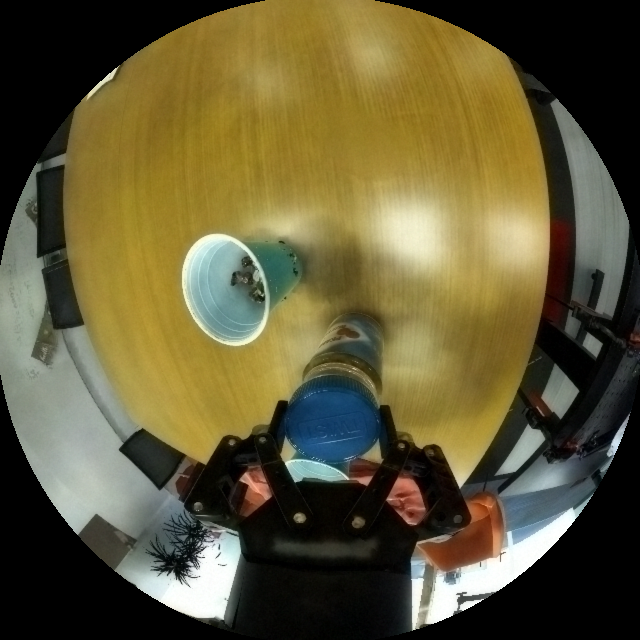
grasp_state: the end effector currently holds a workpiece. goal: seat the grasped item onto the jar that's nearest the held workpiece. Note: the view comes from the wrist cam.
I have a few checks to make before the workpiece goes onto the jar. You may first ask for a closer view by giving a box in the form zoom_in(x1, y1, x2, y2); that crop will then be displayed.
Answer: zoom_in(270, 320, 420, 470)
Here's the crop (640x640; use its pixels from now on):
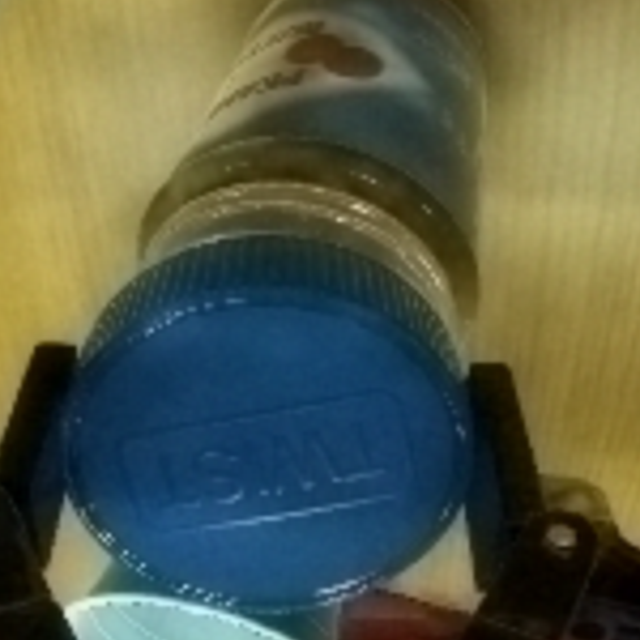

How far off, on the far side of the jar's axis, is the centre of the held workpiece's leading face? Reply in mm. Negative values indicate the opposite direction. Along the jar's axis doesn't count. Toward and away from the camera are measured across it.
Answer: 0.5

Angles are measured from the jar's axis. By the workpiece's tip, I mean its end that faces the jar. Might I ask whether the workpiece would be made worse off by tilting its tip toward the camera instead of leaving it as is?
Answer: No

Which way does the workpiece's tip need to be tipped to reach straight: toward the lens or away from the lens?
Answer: Toward the lens, by 16°.

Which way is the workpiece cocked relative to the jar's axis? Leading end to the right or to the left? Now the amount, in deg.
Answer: Left, 8°

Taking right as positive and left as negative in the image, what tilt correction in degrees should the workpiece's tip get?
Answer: 8°
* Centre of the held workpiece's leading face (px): (268, 409)
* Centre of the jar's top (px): (279, 362)
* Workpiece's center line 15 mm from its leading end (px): (265, 456)
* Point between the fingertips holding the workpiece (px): (270, 366)
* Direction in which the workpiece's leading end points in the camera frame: [0.08, -0.16, 0.98]
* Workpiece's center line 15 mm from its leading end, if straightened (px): (248, 469)
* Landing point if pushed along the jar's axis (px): (282, 364)
